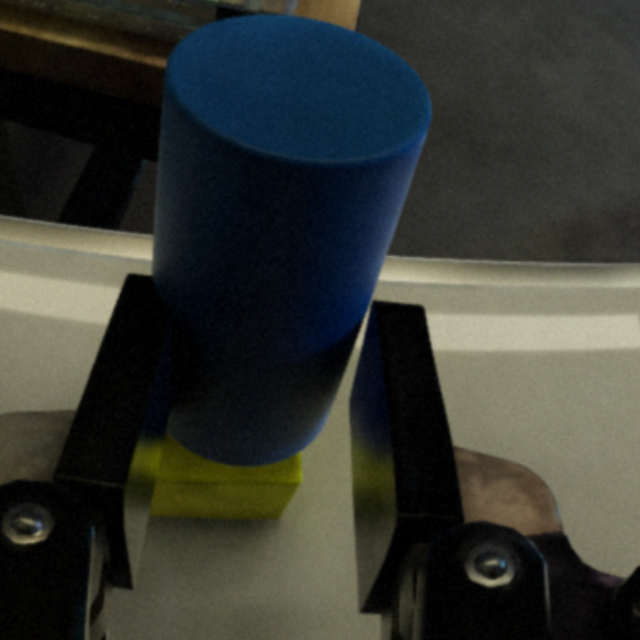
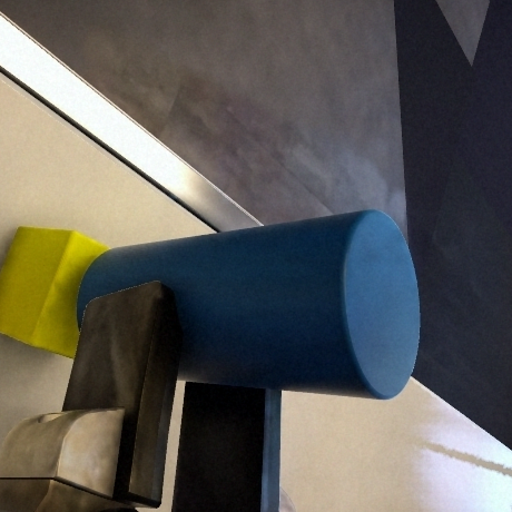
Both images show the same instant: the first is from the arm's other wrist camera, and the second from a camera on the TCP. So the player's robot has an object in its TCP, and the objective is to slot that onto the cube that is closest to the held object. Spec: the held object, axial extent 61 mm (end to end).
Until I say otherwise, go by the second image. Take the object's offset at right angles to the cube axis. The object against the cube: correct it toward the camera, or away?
toward the camera

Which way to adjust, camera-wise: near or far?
Near.

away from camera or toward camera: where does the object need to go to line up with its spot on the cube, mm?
toward camera, 3.5 mm

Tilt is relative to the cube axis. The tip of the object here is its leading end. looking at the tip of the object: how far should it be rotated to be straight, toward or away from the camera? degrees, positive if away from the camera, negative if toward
+3°

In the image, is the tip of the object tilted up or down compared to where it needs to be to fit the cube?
down

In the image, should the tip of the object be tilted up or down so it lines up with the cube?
up

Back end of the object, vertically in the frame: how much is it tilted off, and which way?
10°, up
